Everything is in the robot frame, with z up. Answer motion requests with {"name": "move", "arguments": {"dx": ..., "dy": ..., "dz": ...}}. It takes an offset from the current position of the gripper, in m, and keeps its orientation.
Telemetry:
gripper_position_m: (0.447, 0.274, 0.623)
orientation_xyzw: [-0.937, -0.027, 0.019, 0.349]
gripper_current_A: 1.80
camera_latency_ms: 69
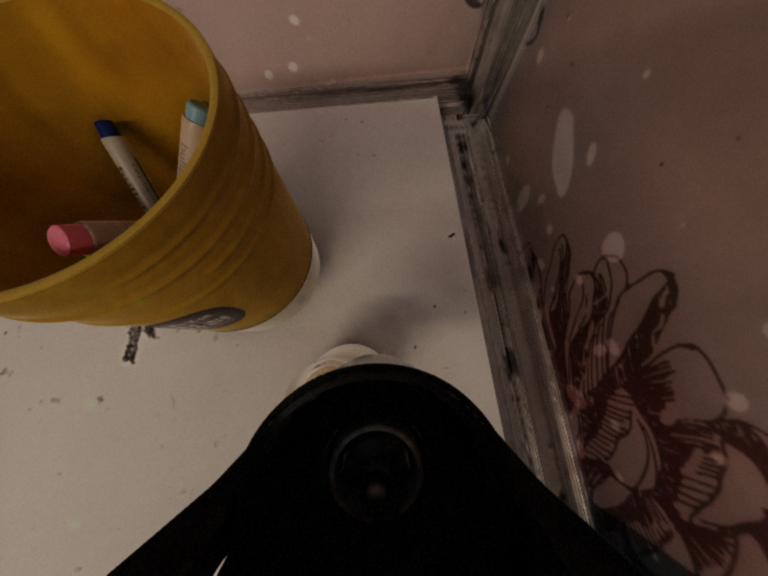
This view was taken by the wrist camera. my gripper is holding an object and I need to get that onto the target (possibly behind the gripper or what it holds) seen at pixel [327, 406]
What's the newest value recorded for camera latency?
69 ms

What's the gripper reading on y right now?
0.274 m

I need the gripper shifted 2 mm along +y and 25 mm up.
{"name": "move", "arguments": {"dx": 0.000, "dy": 0.002, "dz": 0.025}}
